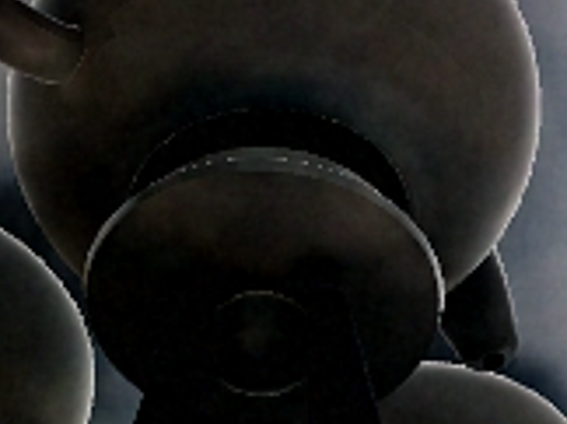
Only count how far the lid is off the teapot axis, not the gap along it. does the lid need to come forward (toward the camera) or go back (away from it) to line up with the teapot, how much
back, 2.7 mm

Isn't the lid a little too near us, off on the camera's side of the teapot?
Yes
